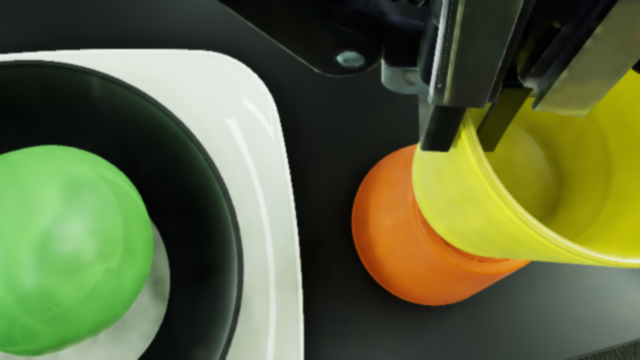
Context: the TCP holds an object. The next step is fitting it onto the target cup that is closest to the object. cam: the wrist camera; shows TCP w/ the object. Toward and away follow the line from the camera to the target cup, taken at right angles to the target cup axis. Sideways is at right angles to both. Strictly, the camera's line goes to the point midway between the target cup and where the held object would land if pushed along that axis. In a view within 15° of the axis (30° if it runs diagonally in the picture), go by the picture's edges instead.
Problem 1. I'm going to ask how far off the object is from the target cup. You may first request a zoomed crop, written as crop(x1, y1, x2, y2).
crop(270, 0, 630, 360)
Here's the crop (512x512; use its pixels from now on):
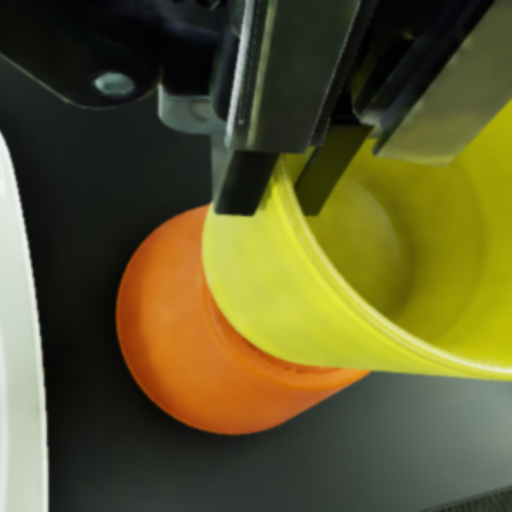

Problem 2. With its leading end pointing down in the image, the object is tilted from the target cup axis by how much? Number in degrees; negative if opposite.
+1

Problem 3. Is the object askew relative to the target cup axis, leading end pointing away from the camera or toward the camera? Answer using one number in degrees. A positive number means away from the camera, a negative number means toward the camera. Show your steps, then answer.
If it were straight, the object would be seen about 21° from end-on
It's seen about 25° from end-on
Its rear end leans 25 - 21 = 4° away from the camera, so its leading end points toward the camera
Answer: -4

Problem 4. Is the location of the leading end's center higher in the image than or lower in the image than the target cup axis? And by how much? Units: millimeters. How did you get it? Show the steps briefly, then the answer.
Leading end at (308, 255), target cup at (309, 283)
Gap along the axis ≈ 11.1 mm
Pushed straight on, it lands at (294, 262)
Its miss has a component of 24.9 px up in the image
Scale that way ≈ 3.92 px/mm
Offset = 24.9 / 3.92 = 6.4 mm
Answer: Higher, 6.4 mm

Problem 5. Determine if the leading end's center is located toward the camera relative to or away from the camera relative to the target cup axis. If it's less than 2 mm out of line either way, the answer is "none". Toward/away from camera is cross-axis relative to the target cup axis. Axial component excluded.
none

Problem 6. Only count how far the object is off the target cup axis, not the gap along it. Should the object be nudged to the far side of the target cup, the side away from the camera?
Yes
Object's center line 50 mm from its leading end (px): (404, 198)
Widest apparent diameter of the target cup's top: 213 px
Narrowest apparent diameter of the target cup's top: 201 px
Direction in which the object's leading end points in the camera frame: [-0.14, 0.22, 0.96]
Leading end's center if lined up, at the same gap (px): (323, 276)
